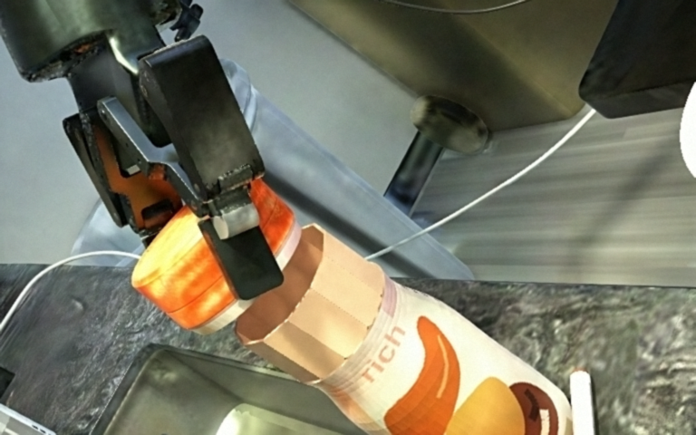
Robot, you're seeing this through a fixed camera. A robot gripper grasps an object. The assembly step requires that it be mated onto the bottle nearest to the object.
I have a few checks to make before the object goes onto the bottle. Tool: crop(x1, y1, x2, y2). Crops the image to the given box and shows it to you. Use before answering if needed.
crop(150, 150, 420, 420)
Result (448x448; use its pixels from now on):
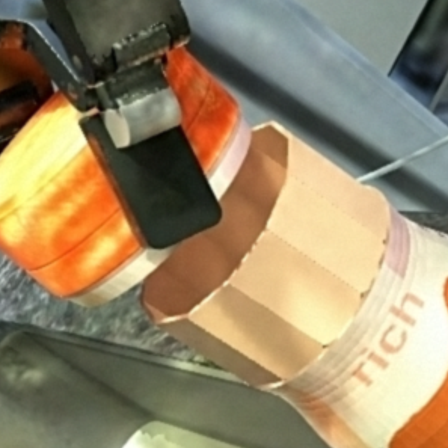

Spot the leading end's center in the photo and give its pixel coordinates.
[163, 213]

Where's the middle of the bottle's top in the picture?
[214, 220]

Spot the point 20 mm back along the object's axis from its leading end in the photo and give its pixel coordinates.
[110, 163]

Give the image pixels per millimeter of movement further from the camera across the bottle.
1.4

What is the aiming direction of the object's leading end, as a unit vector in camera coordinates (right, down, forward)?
[0.68, 0.67, 0.29]

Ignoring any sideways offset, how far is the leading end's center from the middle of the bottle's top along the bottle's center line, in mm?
12.9 mm

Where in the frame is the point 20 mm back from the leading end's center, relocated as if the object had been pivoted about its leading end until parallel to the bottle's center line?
[105, 174]

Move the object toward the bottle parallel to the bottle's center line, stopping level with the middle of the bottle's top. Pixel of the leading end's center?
[200, 237]

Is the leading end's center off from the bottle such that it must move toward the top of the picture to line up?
yes

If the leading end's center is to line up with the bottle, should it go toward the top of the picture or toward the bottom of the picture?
up

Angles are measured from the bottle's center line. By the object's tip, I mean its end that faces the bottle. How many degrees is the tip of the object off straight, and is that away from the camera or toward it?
6°, toward the camera

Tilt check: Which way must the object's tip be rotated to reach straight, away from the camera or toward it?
The tip must be rotated 6° away from the camera.

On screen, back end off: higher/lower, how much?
Higher, 9°

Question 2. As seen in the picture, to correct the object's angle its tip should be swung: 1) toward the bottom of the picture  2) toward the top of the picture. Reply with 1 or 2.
2
